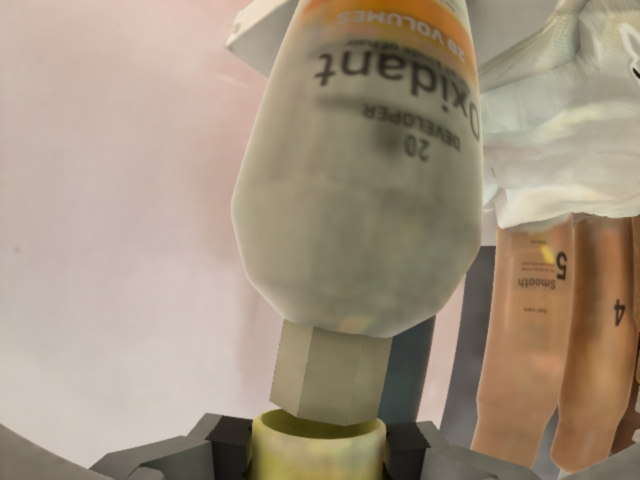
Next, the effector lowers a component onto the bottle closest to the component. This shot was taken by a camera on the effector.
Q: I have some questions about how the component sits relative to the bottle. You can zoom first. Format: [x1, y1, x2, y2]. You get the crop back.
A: [250, 290, 440, 480]
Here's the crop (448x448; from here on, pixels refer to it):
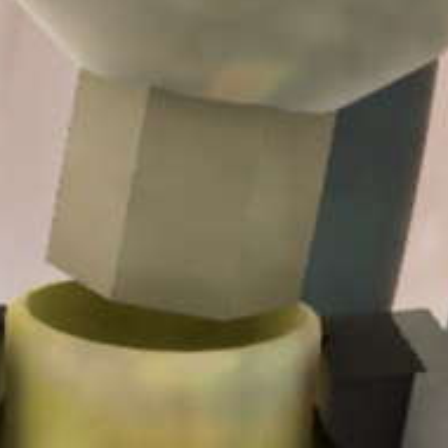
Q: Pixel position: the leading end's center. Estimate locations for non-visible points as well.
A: (164, 307)
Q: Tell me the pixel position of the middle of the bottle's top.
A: (173, 272)
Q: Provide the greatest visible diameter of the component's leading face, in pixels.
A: 316
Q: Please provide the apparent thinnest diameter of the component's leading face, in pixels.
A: 84
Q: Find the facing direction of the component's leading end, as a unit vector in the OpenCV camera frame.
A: [0.05, -0.96, 0.28]
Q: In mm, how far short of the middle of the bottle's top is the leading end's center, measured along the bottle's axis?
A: 3.8 mm
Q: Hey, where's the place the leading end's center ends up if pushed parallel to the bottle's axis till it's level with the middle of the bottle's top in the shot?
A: (170, 276)
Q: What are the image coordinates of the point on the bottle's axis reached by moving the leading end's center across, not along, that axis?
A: (167, 303)
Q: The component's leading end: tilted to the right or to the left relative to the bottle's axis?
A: Left
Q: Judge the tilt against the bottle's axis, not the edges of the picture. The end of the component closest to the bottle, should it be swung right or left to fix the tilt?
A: It should be swung right.
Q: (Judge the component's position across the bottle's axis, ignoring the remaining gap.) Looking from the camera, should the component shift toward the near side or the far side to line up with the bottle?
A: Far side
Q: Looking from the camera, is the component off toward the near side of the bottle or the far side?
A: Near side
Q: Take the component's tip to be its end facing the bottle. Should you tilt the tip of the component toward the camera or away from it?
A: toward
